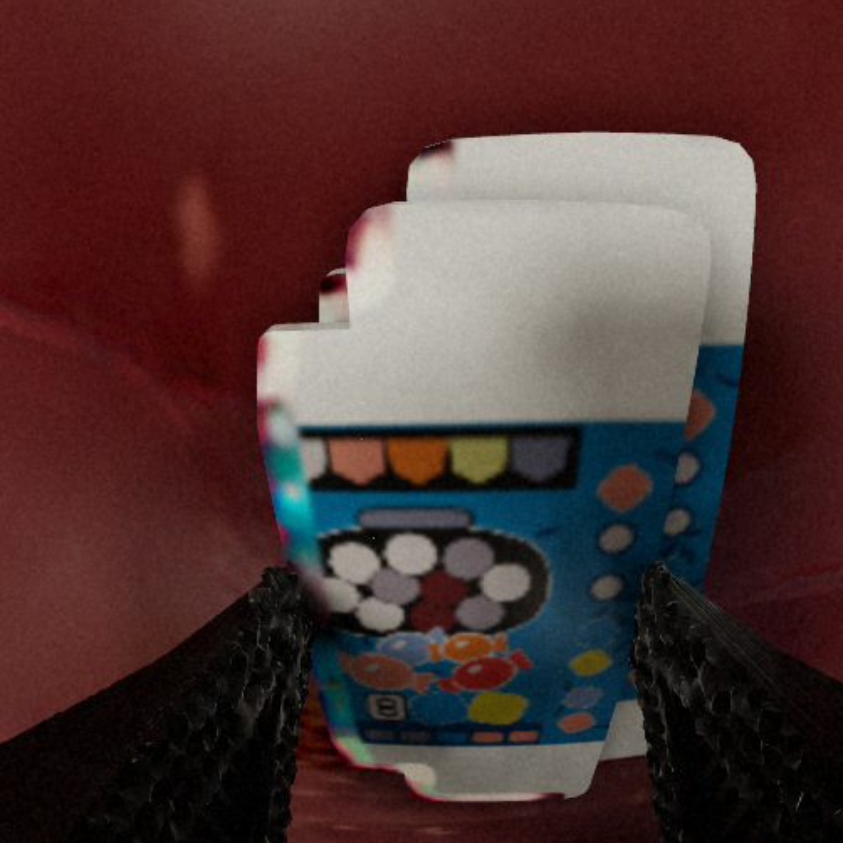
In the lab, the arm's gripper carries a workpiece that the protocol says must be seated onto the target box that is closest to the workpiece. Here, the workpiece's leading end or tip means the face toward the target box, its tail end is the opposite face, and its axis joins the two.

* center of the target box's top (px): [540, 574]
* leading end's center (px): [469, 613]
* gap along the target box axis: 1.0 mm
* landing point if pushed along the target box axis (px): [469, 609]

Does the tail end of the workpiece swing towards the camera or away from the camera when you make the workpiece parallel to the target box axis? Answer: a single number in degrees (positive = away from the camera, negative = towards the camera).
0

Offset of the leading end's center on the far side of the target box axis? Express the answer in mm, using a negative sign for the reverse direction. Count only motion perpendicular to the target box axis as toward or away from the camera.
7.1

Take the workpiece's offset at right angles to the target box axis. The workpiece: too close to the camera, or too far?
Too far

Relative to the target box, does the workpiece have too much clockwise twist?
Yes.

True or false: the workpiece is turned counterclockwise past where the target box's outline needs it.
False

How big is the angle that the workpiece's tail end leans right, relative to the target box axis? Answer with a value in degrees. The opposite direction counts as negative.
0
